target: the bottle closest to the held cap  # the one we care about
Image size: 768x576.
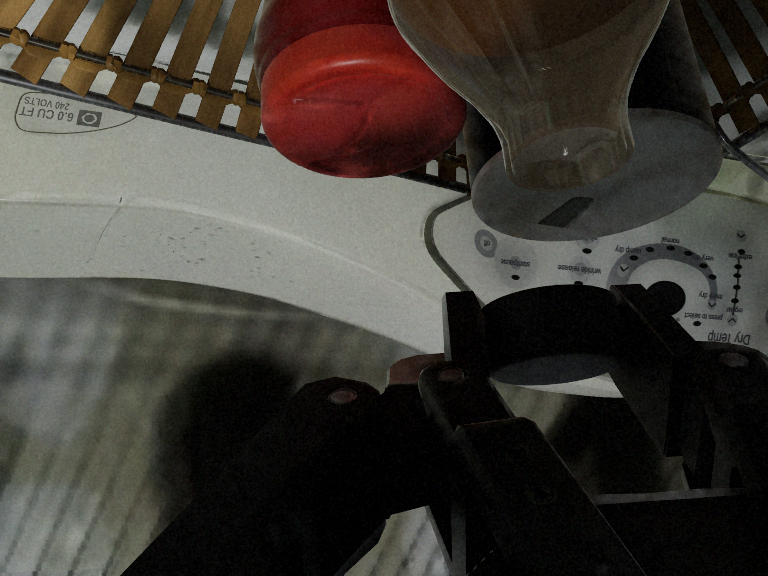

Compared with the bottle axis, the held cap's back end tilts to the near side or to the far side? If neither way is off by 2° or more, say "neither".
neither

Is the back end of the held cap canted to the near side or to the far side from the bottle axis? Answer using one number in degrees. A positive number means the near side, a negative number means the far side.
-1

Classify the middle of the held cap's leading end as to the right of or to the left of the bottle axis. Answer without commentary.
left

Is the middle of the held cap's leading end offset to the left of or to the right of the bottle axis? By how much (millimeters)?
9.5 mm left

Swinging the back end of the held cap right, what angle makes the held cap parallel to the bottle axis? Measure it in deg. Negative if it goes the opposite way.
0

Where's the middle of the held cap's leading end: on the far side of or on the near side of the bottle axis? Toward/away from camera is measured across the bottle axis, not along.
far side
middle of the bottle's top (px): (569, 160)
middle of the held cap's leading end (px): (545, 308)
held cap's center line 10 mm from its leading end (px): (551, 352)

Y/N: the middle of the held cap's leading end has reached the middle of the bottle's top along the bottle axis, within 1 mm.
no
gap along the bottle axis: 25.1 mm
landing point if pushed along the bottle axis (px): (531, 207)
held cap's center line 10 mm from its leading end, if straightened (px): (551, 352)
